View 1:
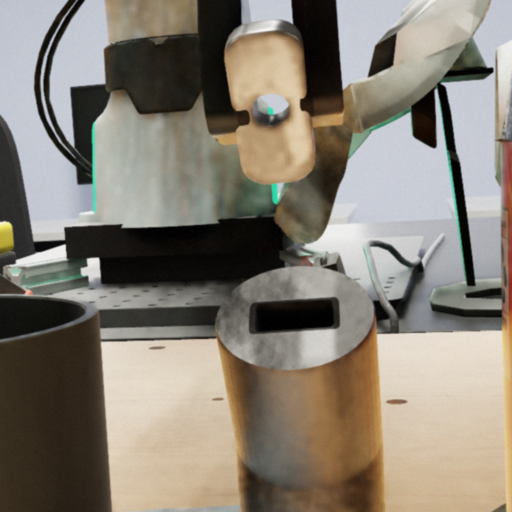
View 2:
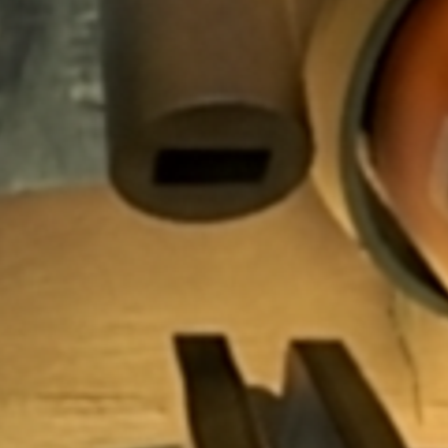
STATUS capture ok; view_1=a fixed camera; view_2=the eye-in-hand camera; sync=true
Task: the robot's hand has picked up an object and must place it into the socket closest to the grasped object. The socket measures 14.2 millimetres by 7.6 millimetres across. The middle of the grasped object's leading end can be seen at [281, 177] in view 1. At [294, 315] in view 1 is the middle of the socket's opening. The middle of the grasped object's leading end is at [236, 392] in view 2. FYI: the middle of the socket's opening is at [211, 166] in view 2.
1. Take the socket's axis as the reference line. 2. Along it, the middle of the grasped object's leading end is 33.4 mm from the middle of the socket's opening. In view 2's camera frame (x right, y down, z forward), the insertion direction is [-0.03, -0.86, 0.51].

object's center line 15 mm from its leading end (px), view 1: [269, 90]
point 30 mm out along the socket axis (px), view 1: [277, 179]
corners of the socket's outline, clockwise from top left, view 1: [255, 304], [332, 299], [333, 326], [254, 331]
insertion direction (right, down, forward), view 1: [0.18, 0.75, 0.63]
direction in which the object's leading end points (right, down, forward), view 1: [0.19, 0.82, 0.54]
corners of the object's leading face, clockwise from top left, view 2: [201, 380], [277, 382], [270, 404], [196, 402]
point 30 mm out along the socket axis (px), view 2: [232, 353]
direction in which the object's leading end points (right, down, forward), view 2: [-0.01, -0.80, 0.60]
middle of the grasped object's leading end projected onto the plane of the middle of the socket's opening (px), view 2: [213, 185]
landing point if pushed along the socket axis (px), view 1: [299, 331]

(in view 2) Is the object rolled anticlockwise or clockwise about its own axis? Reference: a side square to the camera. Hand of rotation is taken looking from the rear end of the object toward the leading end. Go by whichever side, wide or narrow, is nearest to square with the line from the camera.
clockwise

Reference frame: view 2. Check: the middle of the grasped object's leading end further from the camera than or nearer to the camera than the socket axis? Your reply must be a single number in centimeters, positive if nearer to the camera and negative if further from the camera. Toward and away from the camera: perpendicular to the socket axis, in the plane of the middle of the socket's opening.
-0.45

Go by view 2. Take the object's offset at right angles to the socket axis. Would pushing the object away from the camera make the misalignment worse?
Yes

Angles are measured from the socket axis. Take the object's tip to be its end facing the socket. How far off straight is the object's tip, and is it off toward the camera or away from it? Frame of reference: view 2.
6°, away from the camera

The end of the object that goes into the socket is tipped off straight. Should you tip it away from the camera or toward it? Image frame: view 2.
toward

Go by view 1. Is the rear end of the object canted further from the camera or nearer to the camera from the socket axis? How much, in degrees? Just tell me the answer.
6° further

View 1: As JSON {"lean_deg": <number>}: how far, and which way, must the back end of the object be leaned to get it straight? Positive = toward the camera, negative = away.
{"lean_deg": 6}
